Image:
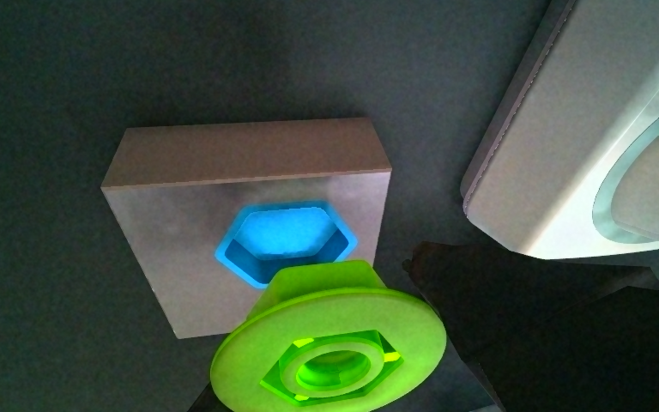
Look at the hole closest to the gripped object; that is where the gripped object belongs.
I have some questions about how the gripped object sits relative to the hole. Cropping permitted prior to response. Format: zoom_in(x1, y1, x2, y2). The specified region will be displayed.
zoom_in(110, 72, 450, 412)
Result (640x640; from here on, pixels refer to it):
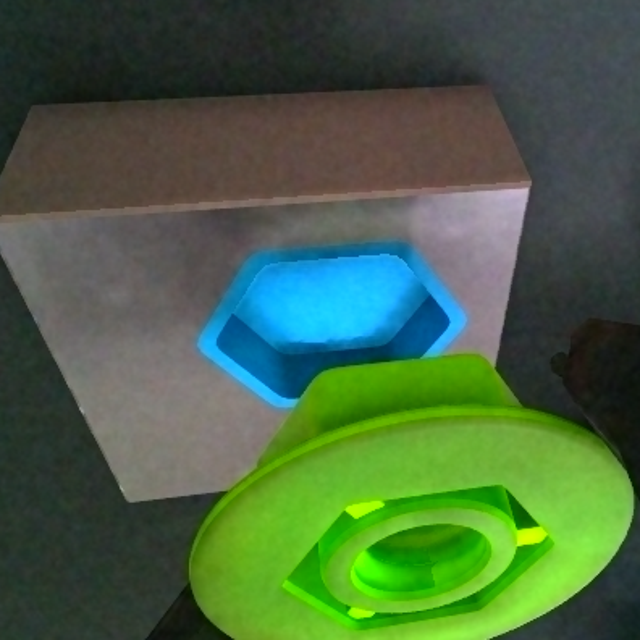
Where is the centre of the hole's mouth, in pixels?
(335,333)
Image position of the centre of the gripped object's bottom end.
(400,445)
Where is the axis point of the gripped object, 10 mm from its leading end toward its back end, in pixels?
(418,542)
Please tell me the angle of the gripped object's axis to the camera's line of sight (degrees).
54
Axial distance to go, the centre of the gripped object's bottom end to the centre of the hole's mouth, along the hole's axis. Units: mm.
19.1 mm
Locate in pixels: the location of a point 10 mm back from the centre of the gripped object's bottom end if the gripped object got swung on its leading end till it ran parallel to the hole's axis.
(416,548)
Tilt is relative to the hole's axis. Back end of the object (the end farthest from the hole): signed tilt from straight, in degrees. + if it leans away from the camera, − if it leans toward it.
-6°
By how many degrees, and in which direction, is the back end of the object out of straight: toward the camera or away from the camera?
6°, toward the camera
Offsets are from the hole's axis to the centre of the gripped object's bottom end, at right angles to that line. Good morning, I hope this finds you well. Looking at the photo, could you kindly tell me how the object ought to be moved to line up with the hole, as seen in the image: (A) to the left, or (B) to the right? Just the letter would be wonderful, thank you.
A
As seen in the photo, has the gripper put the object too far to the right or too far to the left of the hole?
It has put it too far to the right.
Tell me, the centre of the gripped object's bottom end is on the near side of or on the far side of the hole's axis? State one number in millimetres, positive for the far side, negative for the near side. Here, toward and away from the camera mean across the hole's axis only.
-5.1
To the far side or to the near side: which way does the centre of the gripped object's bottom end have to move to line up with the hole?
Far side
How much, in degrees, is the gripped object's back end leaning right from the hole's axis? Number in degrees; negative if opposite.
1
